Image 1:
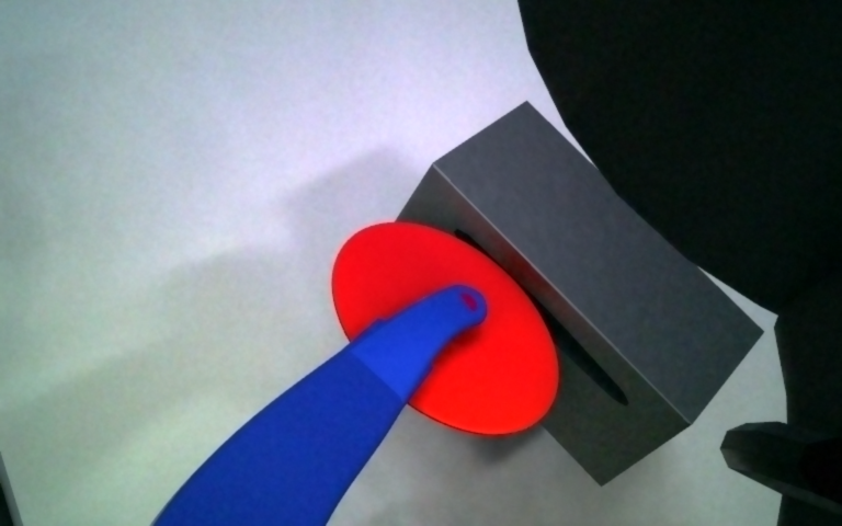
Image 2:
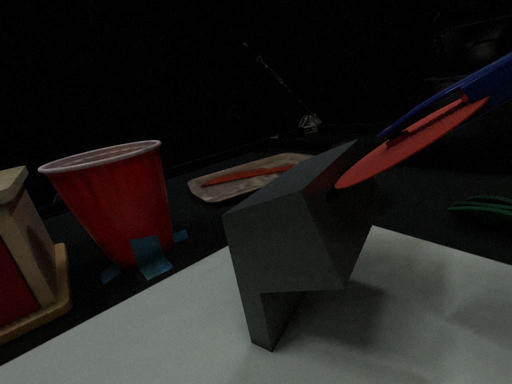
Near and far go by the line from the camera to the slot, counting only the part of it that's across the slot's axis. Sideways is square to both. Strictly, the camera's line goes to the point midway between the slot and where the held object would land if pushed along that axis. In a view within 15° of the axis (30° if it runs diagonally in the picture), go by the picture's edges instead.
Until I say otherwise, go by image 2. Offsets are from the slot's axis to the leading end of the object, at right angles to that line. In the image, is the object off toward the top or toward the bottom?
Bottom

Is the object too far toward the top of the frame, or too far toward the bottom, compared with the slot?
Too far toward the bottom

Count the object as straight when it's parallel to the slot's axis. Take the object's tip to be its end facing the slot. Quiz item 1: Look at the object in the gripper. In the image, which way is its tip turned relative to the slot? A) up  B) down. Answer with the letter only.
B

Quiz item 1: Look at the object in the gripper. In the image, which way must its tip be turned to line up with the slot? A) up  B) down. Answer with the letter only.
A

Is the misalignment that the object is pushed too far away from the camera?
No

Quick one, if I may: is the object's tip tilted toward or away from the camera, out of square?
Toward
